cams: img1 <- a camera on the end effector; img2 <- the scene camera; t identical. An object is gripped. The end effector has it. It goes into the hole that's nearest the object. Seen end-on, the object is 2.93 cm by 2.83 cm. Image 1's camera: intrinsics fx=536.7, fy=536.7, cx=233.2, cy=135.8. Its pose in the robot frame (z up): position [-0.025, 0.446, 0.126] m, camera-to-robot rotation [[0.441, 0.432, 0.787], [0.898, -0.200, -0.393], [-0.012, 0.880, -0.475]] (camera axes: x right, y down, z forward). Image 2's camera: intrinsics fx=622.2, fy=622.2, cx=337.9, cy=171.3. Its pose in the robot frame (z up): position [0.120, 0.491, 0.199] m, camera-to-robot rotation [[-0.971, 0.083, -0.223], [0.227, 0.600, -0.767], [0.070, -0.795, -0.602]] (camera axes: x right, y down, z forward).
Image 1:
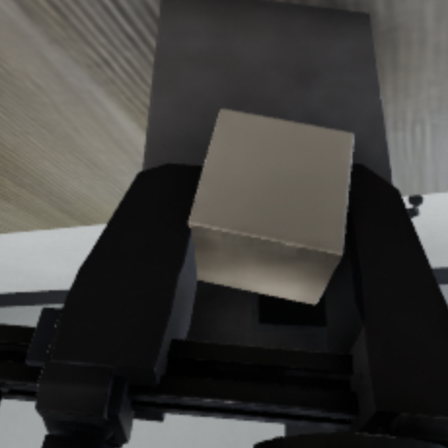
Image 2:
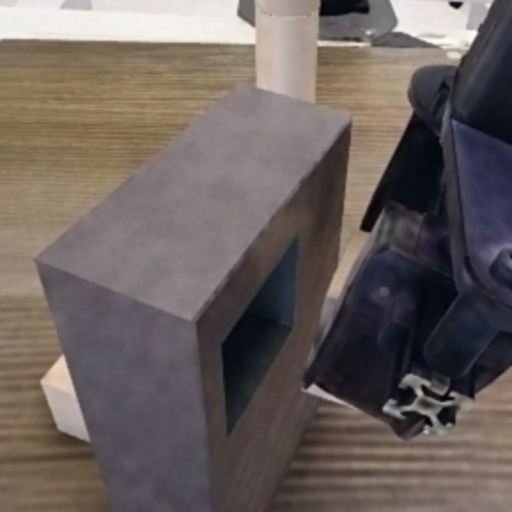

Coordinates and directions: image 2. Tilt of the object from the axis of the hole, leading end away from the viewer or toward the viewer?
Toward
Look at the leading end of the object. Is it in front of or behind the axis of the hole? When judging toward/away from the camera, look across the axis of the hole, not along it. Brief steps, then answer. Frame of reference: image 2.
Image 2: leading end at (328,304), hole at (263,334)
Image 1: leading end at (264,236), hole at (319,263)
Let g be the gap along the axis, d the offset away from image 2's camera, and s the offset downward in image 2
s ≈ -11.2 mm
In image 2 it looks 11.7 mm out along the axis: 0.96 g + 0.29 d + 0.01 s = 11.7
In image 1 it looks -13.2 mm across the axis (down is positive): -1.0 d + 0.06 s = -13.2
Solving: g = 8.5 mm, d = 12.5 mm
Final answer: Behind
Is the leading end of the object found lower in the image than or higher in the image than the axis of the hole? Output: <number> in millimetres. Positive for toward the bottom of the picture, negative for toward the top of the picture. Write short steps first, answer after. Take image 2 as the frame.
Leading end at (328,304), hole at (263,334)
Gap along the axis ≈ 8.5 mm
Pushed straight in, it lands at (295,292)
Its miss has a component of 50.4 px toward the top of the picture
Scale that way ≈ 4.51 px/mm
Offset = 50.4 / 4.51 = 11.2 mm
Final answer: -11.2
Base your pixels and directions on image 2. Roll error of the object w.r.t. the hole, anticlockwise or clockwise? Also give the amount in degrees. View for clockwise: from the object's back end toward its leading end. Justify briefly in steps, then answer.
Across its leading end, its midline runs from (316,348) to (341,256)
Matched to the hole, that would run from (319,340) to (338,264)
So it's rolled about 11° clockwise
Final answer: 11° clockwise
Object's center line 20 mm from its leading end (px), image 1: (272,198)
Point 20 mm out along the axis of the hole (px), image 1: (346,240)
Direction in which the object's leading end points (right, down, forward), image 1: [-0.04, 0.56, 0.83]
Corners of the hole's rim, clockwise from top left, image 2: (297,234), (293,327), (227,438), (221,344)
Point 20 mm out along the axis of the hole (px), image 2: (349,368)
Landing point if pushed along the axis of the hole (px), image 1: (257,247)
